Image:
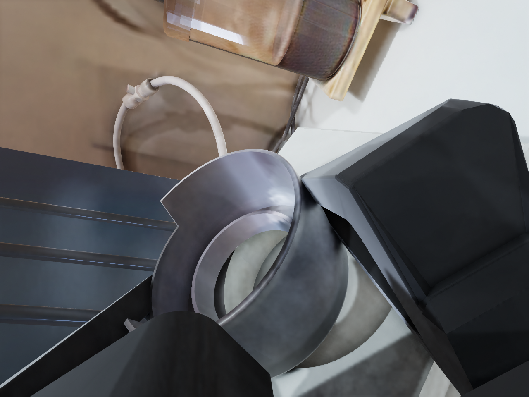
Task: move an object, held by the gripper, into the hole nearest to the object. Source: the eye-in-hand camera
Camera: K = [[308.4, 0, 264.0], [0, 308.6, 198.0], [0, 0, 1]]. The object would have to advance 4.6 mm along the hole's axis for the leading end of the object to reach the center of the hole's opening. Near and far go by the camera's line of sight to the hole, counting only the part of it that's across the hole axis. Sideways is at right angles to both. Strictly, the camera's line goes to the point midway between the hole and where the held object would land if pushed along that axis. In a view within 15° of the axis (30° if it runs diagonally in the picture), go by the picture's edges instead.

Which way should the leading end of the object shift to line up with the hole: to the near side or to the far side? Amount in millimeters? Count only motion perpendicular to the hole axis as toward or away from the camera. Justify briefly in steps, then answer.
Leading end at x=260, y=278, hole at x=301, y=263
Gap along the axis ≈ 4.6 mm
Pushed straight in, it lands at x=266, y=283
Its miss has a component of 12.5 px to the far side
Scale that way ≈ 2.03 px/mm
Offset = 12.5 / 2.03 = 6.2 mm
Final answer: near side, 6.2 mm
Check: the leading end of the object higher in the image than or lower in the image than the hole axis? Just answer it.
lower
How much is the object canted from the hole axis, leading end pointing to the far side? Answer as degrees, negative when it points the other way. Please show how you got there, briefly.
If it were straight, the object would be seen about 41° from end-on
It's seen about 41° from end-on
Its rear end leans 41 - 41 = 0°
Final answer: 0
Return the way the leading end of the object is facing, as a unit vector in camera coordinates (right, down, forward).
[0.50, 0.59, 0.63]
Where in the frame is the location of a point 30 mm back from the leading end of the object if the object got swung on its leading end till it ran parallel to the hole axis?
x=214, y=240
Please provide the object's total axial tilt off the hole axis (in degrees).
1 degree
